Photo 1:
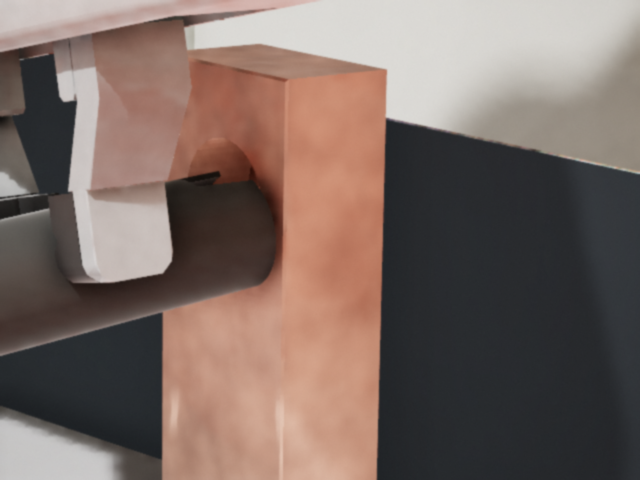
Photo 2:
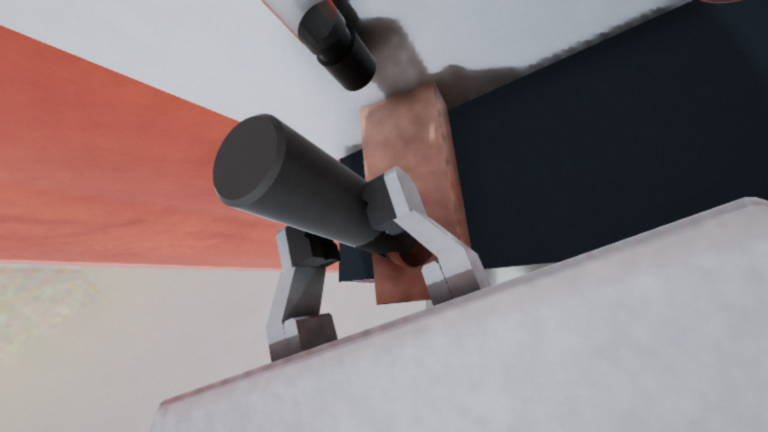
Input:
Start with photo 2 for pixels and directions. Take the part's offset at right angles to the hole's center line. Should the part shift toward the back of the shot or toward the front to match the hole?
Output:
Toward the front
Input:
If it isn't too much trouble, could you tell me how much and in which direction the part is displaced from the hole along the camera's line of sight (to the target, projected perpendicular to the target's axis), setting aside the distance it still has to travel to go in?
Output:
8.3 mm away from the camera
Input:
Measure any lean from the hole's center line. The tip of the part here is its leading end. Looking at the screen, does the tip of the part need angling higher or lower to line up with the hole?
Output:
Higher
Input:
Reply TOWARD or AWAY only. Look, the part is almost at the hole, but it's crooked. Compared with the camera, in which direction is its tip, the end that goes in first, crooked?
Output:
TOWARD
